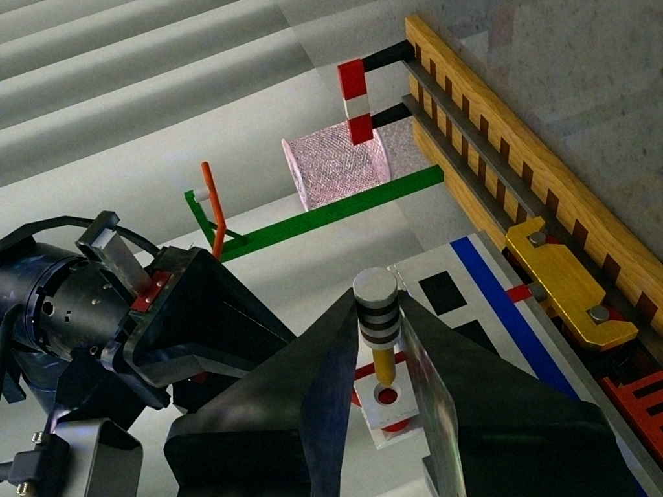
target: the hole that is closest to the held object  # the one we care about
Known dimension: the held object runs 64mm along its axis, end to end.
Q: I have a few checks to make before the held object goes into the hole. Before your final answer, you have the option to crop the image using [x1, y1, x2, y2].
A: [330, 320, 440, 430]
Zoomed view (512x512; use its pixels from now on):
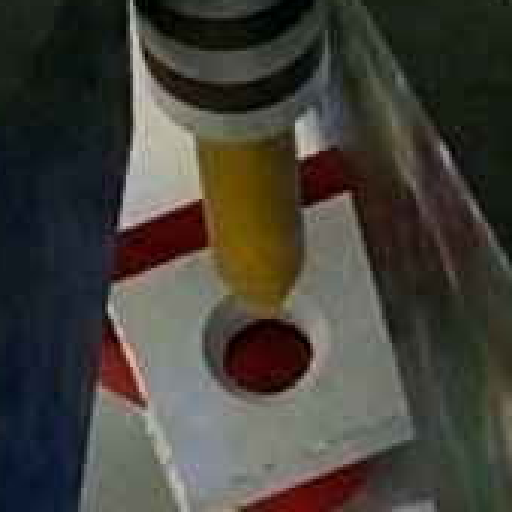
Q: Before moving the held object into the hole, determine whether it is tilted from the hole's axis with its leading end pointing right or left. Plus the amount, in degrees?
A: left, 1 deg
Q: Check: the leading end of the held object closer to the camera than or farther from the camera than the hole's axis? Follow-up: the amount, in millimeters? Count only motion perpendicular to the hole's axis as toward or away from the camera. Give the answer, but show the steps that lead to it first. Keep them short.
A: Leading end at (264, 300), hole at (264, 343)
Gap along the axis ≈ 13.8 mm
Pushed straight in, it lands at (275, 370)
Its miss has a component of 28.0 px closer to the camera
Scale that way ≈ 10.44 px/mm
Offset = 28.0 / 10.44 = 2.7 mm
Answer: closer, 2.7 mm
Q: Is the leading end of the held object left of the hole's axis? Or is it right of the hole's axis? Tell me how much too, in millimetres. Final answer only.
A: right, 0.6 mm
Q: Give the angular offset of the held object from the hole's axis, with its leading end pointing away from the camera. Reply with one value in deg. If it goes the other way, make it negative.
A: -3
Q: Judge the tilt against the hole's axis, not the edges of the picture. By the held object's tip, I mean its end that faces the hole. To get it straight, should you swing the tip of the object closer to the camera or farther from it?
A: farther
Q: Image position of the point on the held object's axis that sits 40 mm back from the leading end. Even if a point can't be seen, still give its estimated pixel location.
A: (232, 31)
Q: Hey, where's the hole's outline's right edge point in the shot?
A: (320, 335)
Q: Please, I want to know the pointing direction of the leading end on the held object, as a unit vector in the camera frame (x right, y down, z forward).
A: [0.13, 0.68, 0.72]
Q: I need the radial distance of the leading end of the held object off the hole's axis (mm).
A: 2.8 mm
